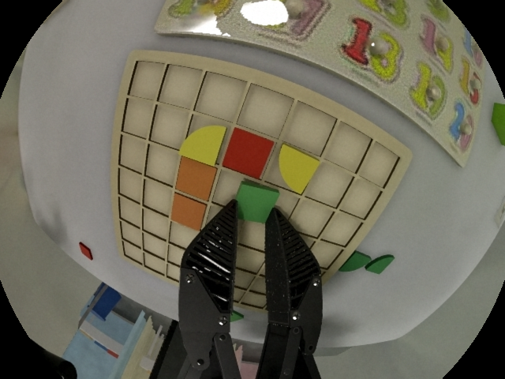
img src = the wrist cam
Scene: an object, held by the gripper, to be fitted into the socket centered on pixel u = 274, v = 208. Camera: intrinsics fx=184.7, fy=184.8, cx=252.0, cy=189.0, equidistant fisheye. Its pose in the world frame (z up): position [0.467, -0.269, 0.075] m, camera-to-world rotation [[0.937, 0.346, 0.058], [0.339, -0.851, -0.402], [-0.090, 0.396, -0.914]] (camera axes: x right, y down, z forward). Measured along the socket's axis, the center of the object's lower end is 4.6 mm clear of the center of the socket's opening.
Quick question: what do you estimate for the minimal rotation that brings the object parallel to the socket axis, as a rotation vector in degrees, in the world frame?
[-2, -17, 0]

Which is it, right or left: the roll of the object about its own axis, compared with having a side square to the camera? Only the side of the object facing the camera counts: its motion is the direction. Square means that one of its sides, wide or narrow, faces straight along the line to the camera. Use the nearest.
right

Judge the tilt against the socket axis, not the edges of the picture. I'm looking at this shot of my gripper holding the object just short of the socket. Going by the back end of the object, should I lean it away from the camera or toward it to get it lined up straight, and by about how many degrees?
Toward the camera, 7°

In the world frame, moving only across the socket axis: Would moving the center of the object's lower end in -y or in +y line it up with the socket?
-y

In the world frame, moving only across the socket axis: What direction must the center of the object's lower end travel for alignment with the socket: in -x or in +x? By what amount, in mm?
16 mm +x

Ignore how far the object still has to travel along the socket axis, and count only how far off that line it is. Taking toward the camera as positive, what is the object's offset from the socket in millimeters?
6 mm

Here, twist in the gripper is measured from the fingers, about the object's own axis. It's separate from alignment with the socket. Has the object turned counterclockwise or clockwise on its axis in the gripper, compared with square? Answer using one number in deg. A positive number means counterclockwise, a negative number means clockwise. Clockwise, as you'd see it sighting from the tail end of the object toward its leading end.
0

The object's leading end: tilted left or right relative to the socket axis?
left

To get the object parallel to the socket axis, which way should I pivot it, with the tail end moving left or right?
left

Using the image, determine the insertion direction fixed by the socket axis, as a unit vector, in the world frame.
[0.00, 0.00, -1.00]

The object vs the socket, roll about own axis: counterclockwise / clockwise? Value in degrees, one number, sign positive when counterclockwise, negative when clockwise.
0
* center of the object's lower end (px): [253, 201]
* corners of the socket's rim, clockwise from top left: [263, 184], [300, 198], [284, 229], [249, 216]
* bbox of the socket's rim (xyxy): [249, 184, 300, 229]
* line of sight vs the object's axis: 36 deg
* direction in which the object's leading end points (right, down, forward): [-0.17, -0.51, 0.84]
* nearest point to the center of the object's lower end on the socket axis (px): [274, 211]
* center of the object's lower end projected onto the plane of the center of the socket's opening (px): [254, 198]
